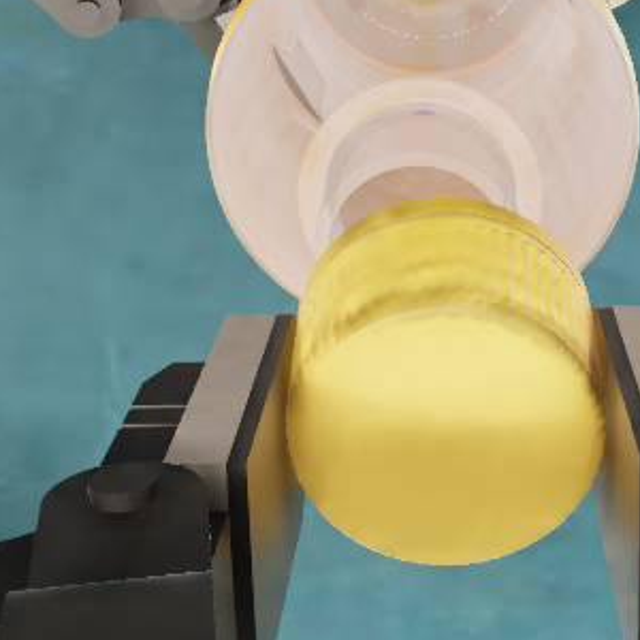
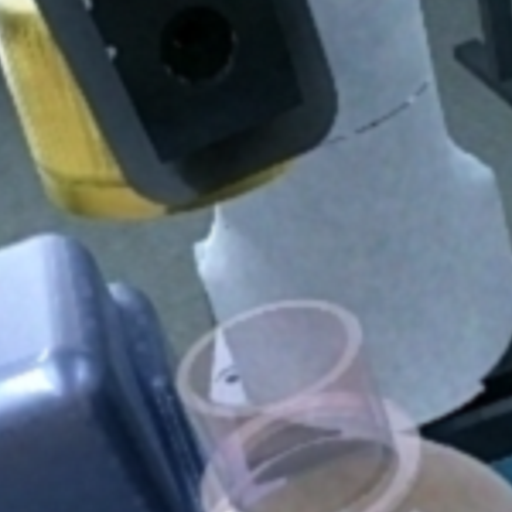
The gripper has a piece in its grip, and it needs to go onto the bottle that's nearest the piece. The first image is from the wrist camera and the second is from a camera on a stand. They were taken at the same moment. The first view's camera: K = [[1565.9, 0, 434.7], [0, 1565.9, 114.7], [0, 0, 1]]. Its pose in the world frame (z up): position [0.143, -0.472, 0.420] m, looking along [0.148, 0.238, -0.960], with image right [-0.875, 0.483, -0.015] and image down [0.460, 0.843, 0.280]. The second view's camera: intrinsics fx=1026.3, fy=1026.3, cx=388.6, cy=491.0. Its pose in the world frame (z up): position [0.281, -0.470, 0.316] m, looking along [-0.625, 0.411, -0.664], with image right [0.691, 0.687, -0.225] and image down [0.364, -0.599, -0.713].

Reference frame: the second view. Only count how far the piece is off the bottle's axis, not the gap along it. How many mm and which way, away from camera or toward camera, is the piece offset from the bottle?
4 mm away from the camera.

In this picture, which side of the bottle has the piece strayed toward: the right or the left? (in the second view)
It has strayed toward the left.

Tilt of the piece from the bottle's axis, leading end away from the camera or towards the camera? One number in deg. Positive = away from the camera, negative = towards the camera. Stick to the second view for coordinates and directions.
-1

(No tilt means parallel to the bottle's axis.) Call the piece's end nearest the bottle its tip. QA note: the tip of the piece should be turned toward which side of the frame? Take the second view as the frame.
Right

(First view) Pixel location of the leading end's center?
(444, 330)

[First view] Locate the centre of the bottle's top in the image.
(417, 252)

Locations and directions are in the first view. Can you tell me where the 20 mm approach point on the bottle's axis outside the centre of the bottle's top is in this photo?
(413, 319)

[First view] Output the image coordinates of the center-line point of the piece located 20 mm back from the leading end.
(446, 440)

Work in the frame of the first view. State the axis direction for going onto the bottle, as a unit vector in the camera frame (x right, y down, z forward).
[0.01, -0.28, 0.96]

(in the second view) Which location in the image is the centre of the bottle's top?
(267, 354)

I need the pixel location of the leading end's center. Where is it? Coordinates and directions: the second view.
(177, 158)

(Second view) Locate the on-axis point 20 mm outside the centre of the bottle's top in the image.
(216, 217)

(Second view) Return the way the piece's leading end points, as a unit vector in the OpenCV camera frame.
[0.13, 0.76, 0.64]

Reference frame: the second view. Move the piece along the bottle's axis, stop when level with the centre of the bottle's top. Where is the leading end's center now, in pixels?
(250, 345)

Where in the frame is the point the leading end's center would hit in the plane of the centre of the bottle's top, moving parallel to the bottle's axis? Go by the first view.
(446, 238)
